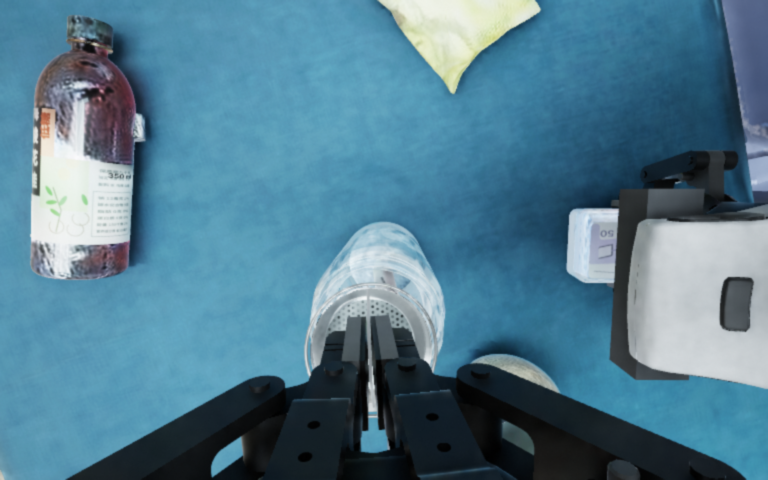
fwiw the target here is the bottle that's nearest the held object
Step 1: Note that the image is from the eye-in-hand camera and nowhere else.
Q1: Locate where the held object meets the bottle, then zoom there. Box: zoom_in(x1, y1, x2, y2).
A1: zoom_in(250, 220, 470, 440)
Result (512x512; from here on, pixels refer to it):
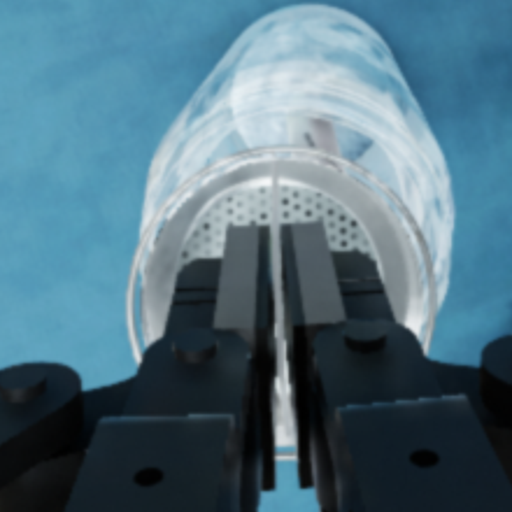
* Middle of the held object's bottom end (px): [278, 287]
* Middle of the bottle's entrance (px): [294, 255]
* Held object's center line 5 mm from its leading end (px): [280, 292]
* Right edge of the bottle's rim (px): [436, 271]
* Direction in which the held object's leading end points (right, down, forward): [-0.10, 0.07, 0.99]
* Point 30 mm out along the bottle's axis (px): [289, 316]
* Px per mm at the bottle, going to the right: 5.3
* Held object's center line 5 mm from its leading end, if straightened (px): [276, 297]
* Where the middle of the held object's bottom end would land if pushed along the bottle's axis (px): [281, 263]

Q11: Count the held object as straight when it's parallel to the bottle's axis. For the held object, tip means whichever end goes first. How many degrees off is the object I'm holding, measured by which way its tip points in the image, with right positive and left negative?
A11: -5°

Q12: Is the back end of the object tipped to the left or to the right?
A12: right

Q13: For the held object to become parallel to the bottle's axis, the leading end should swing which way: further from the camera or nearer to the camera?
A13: Nearer

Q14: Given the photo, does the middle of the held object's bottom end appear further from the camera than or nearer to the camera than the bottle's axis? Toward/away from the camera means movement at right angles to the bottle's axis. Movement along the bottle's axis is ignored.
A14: Further

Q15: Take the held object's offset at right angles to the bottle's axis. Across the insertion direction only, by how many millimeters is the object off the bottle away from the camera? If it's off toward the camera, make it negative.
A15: +1.9 mm
